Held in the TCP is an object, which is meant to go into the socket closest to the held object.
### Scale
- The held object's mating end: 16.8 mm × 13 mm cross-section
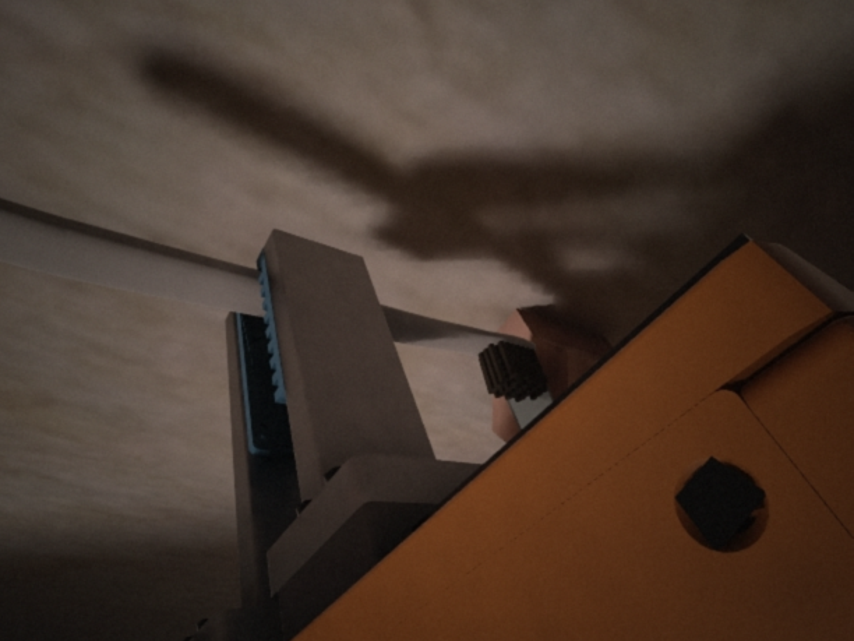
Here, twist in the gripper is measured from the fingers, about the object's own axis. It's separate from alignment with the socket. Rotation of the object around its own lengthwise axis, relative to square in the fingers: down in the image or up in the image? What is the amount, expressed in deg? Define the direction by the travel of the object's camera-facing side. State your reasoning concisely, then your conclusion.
Across its leading end, its midline runs from [527, 352] to [544, 395]
Square in the fingers, that would run from [525, 354] to [546, 393]
So it's rolled about 7° down in the image
=> Down, 7°
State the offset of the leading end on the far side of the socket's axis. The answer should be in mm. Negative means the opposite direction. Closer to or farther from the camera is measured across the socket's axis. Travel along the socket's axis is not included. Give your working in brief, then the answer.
Leading end at [535, 373], socket at [527, 394]
Gap along the axis ≈ 4.4 mm
Pushed straight in, it lands at [546, 376]
Its miss has a component of 13.9 px towards the camera
Scale that way ≈ 2.1 px/mm
Offset = 13.9 / 2.1 = 6.6 mm
=> -6.6
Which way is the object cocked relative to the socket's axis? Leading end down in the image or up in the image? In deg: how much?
Up, 1°
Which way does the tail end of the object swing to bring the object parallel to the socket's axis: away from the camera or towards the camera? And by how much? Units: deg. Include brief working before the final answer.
If it were straight, the object would be seen about 49° from end-on
It's seen about 43° from end-on
Its tail end leans 49 - 43 = 6° towards the camera, so its leading end points away from the camera
=> Away, 6°
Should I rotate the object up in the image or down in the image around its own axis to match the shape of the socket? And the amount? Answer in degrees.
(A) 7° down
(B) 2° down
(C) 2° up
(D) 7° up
D
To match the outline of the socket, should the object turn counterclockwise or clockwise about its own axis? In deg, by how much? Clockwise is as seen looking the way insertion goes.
Counterclockwise, 7°
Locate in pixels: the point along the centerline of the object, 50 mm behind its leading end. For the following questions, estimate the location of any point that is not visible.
[408, 343]
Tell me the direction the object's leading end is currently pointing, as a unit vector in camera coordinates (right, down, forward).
[0.81, 0.20, 0.55]
